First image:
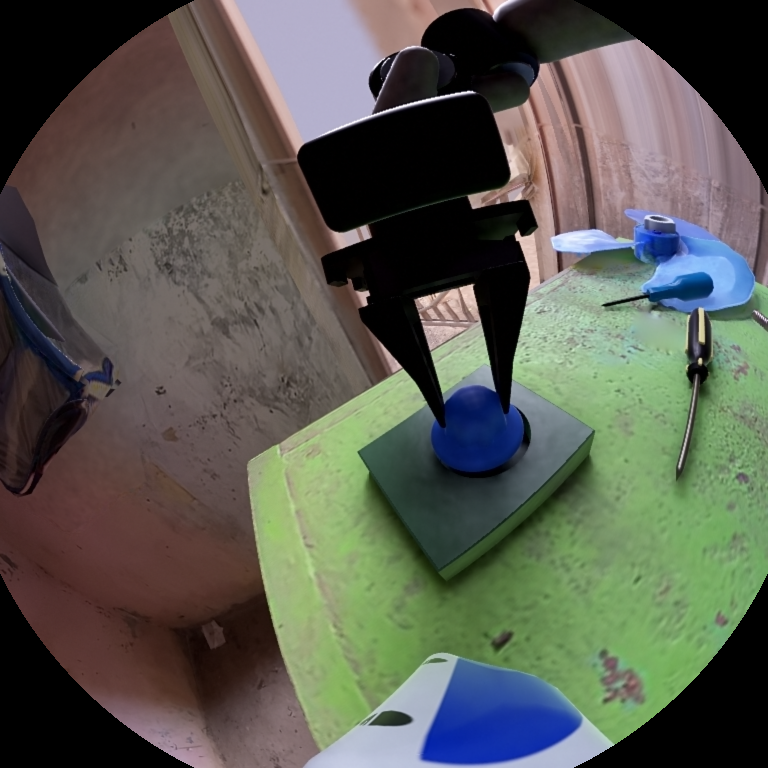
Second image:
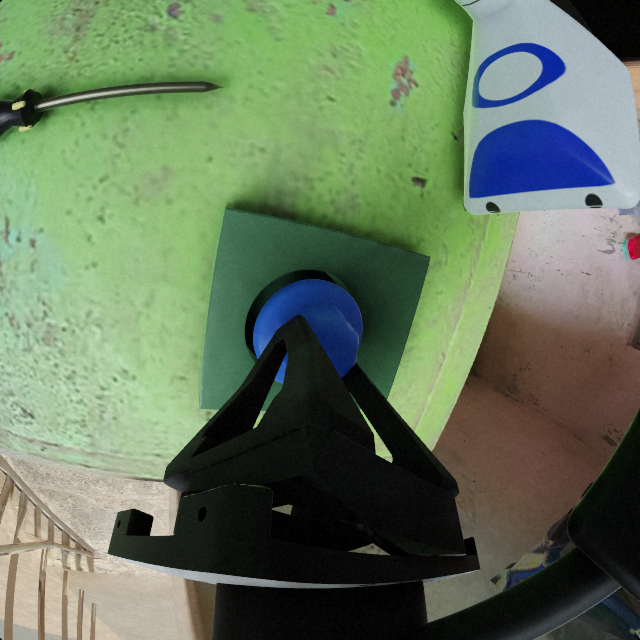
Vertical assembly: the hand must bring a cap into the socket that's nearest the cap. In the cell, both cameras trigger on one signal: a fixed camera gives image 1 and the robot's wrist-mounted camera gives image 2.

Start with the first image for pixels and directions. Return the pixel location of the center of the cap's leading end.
[477, 431]
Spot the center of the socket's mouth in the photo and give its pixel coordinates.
[481, 434]
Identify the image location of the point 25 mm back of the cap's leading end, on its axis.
[471, 402]
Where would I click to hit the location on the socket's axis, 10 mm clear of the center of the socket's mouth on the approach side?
[479, 424]
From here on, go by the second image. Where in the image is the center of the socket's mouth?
[304, 329]
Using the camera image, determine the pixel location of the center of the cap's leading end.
[309, 334]
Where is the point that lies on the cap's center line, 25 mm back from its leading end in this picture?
[328, 355]
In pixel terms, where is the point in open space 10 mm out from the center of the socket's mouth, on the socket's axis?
[311, 336]
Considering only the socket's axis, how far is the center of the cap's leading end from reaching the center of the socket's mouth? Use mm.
3.3 mm
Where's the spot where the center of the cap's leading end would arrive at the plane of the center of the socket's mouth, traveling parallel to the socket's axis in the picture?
[307, 332]
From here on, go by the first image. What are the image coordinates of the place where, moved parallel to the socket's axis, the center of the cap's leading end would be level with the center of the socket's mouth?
[477, 435]
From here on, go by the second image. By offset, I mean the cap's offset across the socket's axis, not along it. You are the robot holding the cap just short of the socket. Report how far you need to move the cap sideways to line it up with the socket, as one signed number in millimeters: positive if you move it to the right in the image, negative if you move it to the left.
-1.4 mm
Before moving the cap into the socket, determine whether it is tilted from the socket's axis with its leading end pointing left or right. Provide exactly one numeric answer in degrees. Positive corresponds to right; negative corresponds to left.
0.8
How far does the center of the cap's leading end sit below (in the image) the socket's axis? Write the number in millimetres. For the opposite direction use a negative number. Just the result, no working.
2.1
